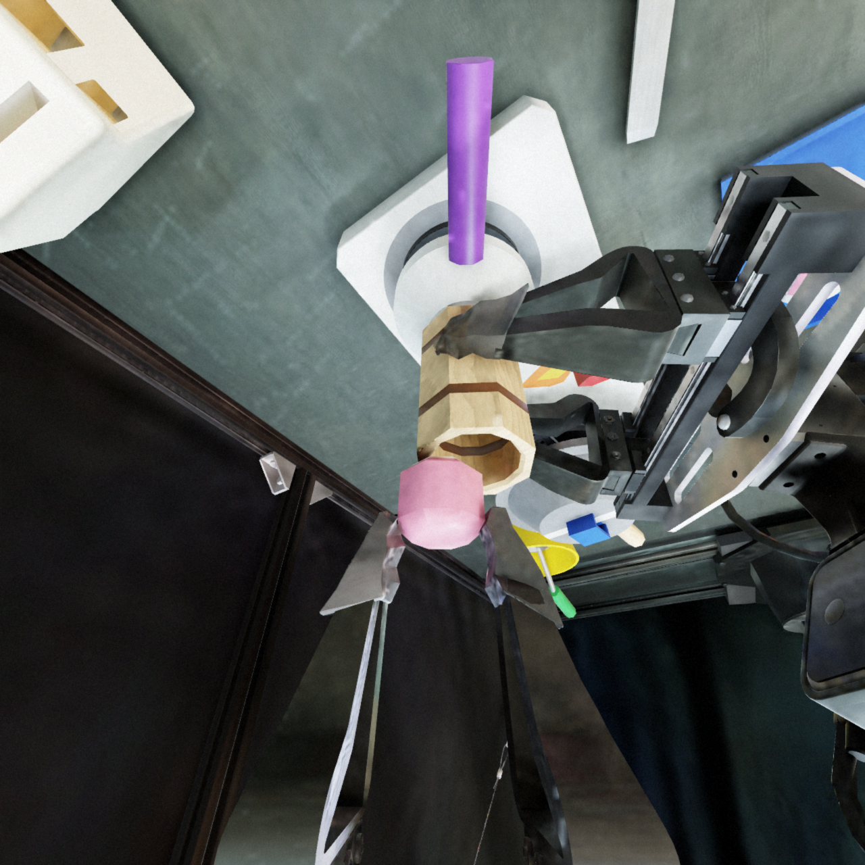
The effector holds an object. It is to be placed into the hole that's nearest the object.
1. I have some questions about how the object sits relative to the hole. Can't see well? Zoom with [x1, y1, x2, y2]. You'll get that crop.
[330, 320, 590, 580]
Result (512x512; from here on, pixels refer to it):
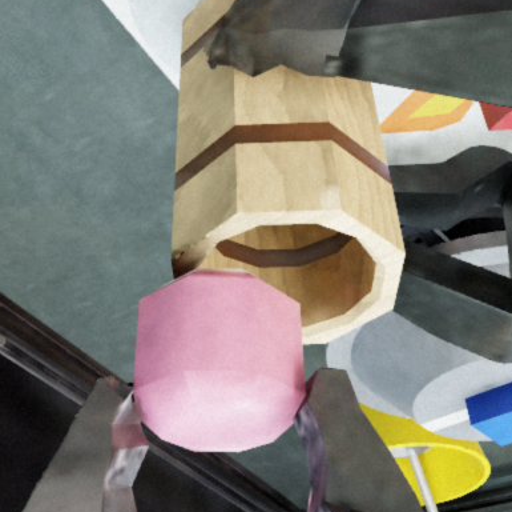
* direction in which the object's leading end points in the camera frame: [0.02, -0.82, 0.58]
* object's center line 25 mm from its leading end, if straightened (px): (219, 426)
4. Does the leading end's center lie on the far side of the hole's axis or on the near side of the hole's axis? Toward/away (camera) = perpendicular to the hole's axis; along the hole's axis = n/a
near side
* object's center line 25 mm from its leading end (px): (218, 432)
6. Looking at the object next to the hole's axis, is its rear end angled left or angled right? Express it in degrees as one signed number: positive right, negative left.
-1
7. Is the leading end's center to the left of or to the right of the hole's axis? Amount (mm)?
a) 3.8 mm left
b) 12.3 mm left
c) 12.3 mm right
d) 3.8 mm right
b
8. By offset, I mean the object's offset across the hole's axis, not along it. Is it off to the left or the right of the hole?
left
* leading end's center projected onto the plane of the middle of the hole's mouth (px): (218, 266)
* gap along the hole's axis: 6.3 mm
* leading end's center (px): (218, 295)
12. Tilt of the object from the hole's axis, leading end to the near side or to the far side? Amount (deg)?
near side, 6°
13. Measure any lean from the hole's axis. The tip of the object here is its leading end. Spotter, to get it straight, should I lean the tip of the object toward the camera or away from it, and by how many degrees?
Away from the camera, 6°
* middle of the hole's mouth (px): (285, 286)
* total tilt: 6°
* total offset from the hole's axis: 14.1 mm
